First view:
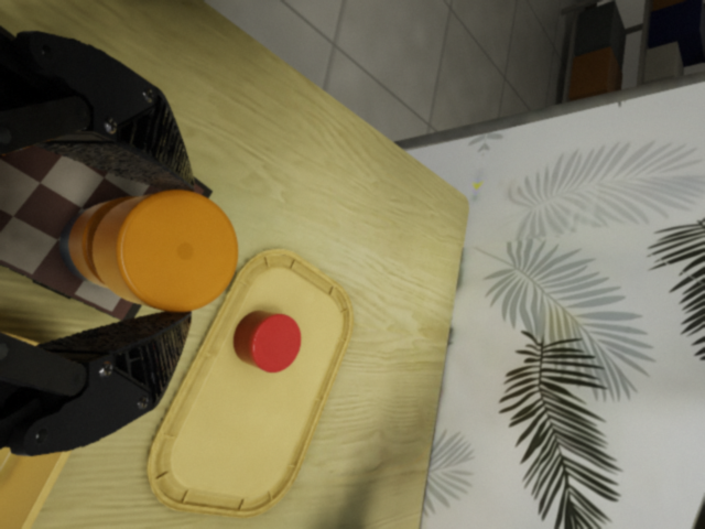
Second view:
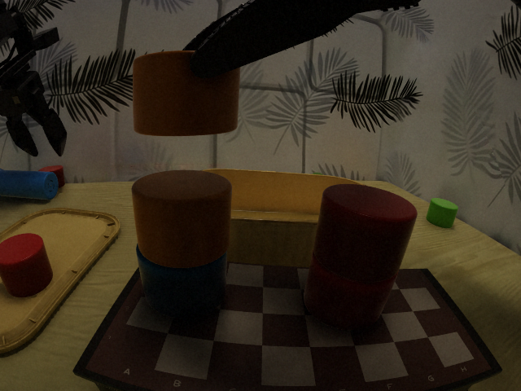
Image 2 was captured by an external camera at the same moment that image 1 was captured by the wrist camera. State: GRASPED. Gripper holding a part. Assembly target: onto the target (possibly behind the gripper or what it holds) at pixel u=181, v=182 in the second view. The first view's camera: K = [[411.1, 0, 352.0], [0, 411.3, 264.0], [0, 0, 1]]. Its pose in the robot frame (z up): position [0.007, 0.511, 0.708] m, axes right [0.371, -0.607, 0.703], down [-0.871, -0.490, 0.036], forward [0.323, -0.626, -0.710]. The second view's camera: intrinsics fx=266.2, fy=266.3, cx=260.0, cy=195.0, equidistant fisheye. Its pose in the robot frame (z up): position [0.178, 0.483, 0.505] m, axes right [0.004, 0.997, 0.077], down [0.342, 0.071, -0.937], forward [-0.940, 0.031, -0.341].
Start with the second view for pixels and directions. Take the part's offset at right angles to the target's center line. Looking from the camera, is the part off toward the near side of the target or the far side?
Far side

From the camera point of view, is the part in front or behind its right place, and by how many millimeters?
Behind, 3.2 mm

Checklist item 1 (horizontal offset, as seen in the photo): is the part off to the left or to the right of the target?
Right

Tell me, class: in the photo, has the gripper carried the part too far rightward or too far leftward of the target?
It has carried it too far rightward.

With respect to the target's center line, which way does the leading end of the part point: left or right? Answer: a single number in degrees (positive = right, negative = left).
1
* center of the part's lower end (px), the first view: [153, 250]
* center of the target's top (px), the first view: [140, 245]
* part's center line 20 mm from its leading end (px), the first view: [169, 251]
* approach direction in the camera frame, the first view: [-0.70, -0.04, 0.71]
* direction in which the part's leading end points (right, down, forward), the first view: [-0.72, -0.03, 0.69]
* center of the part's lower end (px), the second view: [185, 129]
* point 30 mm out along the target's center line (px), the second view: [181, 125]
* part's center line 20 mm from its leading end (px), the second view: [186, 90]
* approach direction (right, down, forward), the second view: [-0.08, 0.94, 0.34]
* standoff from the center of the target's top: 27.8 mm
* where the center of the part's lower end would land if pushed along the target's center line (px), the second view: [185, 180]
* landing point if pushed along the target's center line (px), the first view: [134, 250]

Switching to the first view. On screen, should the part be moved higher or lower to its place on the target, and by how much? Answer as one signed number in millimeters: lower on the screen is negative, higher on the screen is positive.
+2.7 mm
